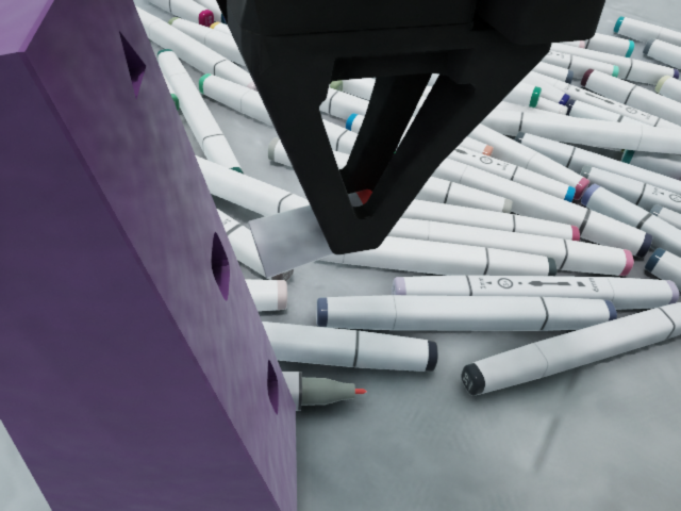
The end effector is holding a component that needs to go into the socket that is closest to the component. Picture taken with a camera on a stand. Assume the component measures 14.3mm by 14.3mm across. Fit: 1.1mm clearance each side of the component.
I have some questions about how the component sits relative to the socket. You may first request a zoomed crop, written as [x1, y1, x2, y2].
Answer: [190, 180, 360, 350]
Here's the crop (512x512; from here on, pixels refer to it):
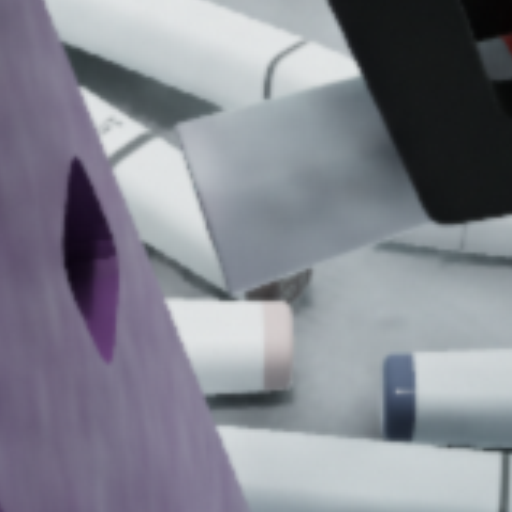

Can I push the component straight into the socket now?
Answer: Not yet. Swing the component's tail end 9 deg toward the bottom of the picture and 12 deg nearer to the camera, pivoting on its leading end. Roll it 5 deg clockwise, as seen from its tail end. Shift the component 3.0 mm toward the bottom of the picture and 3.3 mm nearer to the camera. Then push it straight in.

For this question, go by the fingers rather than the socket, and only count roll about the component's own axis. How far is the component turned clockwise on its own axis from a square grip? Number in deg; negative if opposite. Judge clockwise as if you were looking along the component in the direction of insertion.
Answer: -6
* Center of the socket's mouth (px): [92, 260]
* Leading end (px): [201, 211]
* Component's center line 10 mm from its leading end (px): [301, 179]
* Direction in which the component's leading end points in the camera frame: [-0.94, 0.31, -0.14]
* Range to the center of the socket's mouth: 18.6 cm

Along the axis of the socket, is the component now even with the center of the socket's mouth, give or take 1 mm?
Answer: No
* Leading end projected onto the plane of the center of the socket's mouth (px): [95, 228]
